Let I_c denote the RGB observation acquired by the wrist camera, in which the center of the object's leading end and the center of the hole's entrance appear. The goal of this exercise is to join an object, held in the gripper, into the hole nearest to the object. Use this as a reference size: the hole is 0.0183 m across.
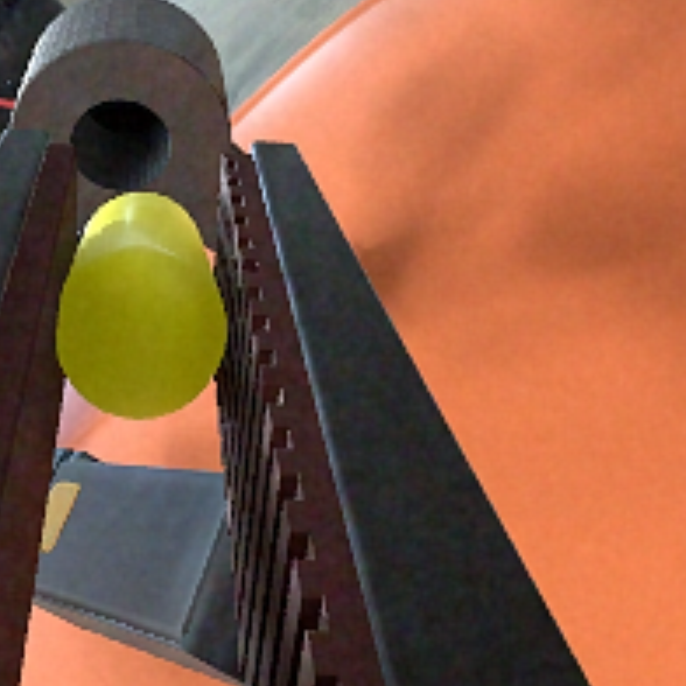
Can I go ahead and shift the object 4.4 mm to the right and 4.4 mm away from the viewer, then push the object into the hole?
Not yet. That move goes the wrong way. Tilt the object's tail end 23.2° away from the viewer, pivoting on its leading end. Move the object 4.4 mm to the left and 4.4 mm away from the viewer. Then slide it straight in.
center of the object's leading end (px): (141, 251)
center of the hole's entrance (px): (120, 146)
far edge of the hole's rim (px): (117, 191)
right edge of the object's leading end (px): (201, 255)
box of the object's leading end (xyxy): [81, 192, 201, 310]
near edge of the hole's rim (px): (123, 99)
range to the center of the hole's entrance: 16.4 cm
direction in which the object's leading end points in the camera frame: [-0.03, -0.08, 1.00]
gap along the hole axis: 41.7 mm
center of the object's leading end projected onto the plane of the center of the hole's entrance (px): (146, 126)
